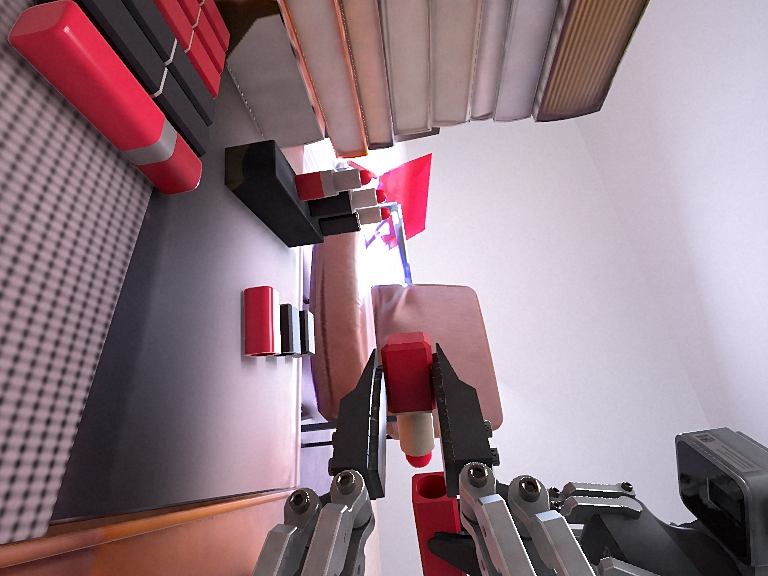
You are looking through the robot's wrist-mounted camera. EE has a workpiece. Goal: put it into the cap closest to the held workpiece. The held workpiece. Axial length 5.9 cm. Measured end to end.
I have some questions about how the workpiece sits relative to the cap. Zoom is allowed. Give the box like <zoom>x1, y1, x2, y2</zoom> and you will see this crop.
<zoom>310, 340, 520, 550</zoom>
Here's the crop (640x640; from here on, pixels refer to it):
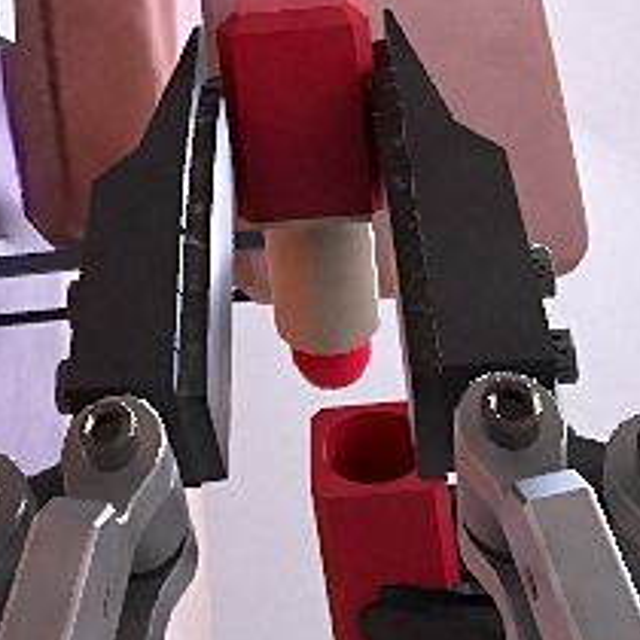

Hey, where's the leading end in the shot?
[334, 379]

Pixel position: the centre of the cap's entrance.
[374, 446]

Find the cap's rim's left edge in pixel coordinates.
[322, 452]

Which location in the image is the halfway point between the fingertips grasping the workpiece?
[293, 24]

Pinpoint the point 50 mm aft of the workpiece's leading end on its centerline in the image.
[298, 56]

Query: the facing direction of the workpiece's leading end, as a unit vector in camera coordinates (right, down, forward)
[0.12, 0.98, 0.14]

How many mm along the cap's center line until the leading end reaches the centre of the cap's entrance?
18.8 mm

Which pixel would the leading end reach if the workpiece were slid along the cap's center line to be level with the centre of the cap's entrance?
[351, 493]

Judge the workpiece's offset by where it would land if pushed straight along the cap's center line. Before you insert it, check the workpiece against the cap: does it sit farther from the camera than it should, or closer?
Closer

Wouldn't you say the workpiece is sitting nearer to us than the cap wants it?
Yes

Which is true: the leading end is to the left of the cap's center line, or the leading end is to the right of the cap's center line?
Left

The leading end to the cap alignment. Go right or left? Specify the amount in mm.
Right, 4.6 mm

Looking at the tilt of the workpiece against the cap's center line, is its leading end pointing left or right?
Left

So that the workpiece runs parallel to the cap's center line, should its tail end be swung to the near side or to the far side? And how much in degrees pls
Near side, 0.8 degrees
